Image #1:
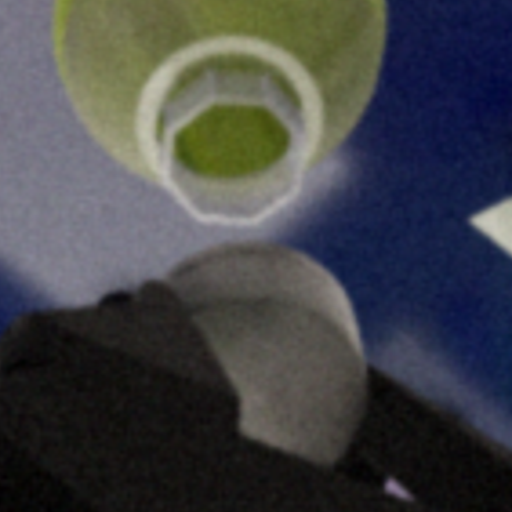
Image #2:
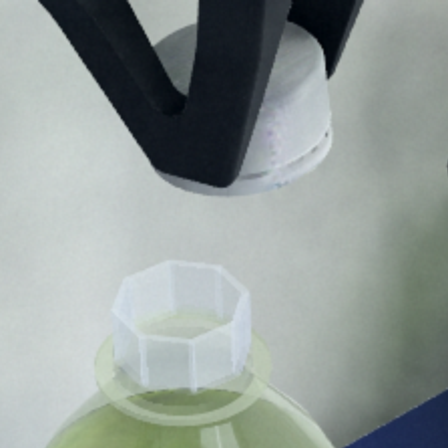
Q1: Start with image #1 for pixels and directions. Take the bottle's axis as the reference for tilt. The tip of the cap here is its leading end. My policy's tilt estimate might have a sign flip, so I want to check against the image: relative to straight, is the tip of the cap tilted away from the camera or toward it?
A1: The tip is tilted away from the camera.

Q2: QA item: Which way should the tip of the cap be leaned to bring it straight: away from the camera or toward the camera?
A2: The tip should be leaned 4° toward the camera.

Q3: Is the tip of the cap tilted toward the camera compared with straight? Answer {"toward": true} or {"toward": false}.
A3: {"toward": false}

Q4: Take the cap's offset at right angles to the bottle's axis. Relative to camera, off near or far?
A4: Far

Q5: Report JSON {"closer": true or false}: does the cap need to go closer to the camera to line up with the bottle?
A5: {"closer": true}
